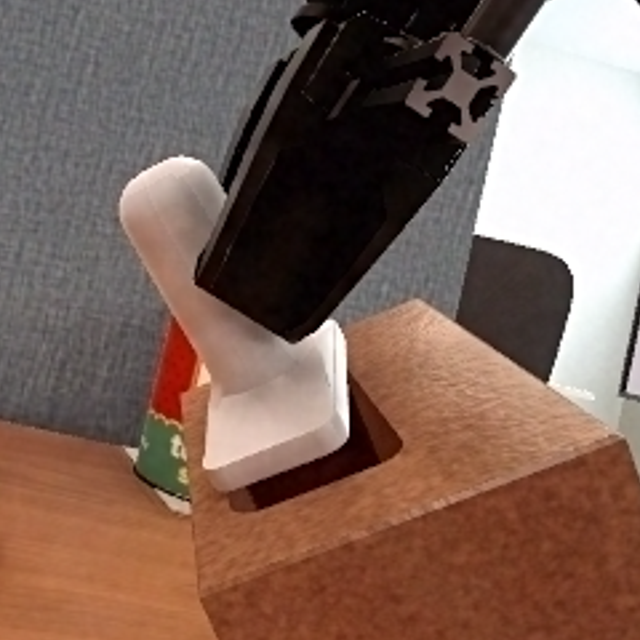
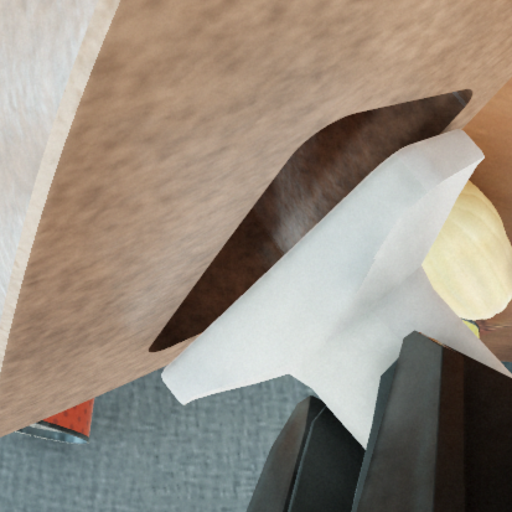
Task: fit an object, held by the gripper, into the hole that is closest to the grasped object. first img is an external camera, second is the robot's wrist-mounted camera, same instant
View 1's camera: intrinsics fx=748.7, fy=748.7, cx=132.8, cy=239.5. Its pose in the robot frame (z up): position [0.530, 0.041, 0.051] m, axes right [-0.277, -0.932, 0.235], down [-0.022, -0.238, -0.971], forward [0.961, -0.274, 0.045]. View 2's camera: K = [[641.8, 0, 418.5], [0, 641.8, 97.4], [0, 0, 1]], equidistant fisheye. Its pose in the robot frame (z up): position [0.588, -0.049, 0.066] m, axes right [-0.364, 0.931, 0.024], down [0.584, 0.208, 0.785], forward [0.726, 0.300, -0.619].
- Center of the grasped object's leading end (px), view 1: [287, 407]
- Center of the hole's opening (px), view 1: [291, 421]
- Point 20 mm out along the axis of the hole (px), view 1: [252, 330]
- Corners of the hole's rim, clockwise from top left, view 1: [208, 400], [332, 350], [411, 452], [232, 521]
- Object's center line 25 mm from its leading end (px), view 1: [224, 298]
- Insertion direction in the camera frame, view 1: [0.40, 0.91, 0.14]
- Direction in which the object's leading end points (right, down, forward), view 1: [0.50, 0.86, 0.11]
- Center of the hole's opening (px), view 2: [297, 236]
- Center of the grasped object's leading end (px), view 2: [304, 257]
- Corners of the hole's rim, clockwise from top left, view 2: [317, 121], [486, 84], [288, 292], [140, 360]
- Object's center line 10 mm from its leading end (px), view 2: [355, 318]
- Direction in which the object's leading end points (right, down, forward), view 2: [-0.65, -0.74, 0.19]
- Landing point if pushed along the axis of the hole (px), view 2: [292, 240]
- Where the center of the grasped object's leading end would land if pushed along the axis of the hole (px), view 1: [292, 419]
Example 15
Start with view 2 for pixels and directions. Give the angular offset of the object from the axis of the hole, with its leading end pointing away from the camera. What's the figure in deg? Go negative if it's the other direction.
-5
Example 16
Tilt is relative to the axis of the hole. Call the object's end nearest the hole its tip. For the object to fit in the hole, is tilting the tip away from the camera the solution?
Yes
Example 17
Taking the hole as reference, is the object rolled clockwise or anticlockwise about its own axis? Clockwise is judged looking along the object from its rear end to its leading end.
Clockwise
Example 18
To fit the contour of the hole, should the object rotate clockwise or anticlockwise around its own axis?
Anticlockwise
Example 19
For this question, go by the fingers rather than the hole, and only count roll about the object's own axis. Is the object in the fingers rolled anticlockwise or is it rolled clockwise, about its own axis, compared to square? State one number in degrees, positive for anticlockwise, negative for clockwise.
-16
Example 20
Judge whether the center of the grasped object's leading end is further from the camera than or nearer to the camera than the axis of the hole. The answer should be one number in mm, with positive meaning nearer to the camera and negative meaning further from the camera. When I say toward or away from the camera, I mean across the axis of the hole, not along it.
0
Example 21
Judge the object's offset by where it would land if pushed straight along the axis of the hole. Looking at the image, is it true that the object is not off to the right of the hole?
Yes
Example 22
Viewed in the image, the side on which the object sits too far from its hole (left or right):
Left
